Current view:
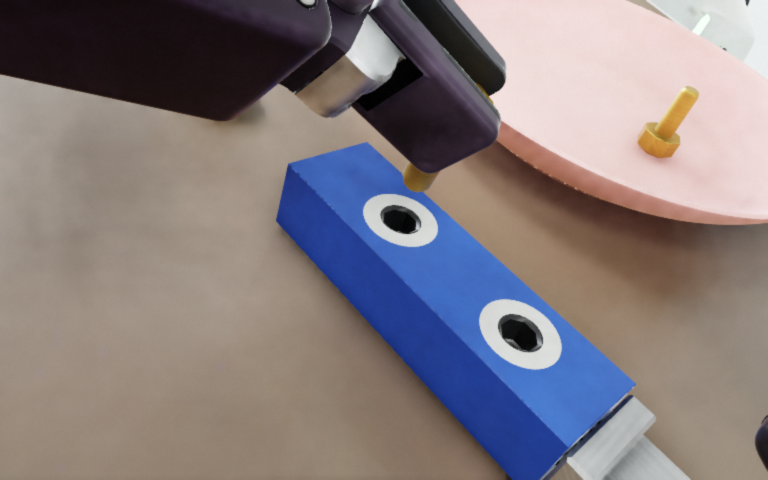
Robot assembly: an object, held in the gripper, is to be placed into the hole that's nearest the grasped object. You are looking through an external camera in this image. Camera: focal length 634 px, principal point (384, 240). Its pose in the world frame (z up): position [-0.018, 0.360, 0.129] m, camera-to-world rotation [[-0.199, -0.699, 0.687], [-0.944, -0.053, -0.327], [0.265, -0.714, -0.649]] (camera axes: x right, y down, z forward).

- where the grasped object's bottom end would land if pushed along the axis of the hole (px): (400, 218)
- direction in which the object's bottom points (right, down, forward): [-0.33, 0.54, 0.77]
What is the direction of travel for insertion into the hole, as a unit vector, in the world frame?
[0.00, 0.00, -1.00]
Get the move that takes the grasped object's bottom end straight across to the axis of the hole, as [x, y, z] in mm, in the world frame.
[-0.4, 0.0, 0.0]
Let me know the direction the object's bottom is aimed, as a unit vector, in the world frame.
[0.22, 0.03, -0.98]
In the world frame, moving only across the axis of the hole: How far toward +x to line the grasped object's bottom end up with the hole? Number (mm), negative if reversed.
-0.4
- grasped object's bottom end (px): (414, 183)
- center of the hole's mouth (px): (401, 219)
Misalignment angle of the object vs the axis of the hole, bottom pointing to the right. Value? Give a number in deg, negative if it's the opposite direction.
-7
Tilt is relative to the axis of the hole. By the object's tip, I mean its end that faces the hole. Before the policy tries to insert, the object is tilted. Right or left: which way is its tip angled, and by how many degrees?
Left, 7 degrees
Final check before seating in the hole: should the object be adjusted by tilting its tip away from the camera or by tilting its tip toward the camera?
It should be adjusted by tilting its tip 11° toward the camera.
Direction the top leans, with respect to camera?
Toward the camera.
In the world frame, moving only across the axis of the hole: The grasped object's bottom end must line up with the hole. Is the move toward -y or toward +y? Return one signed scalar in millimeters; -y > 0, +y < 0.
0.0
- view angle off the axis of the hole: 52°
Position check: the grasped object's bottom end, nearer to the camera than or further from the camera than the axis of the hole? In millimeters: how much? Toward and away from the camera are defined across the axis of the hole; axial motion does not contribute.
further, 0.3 mm
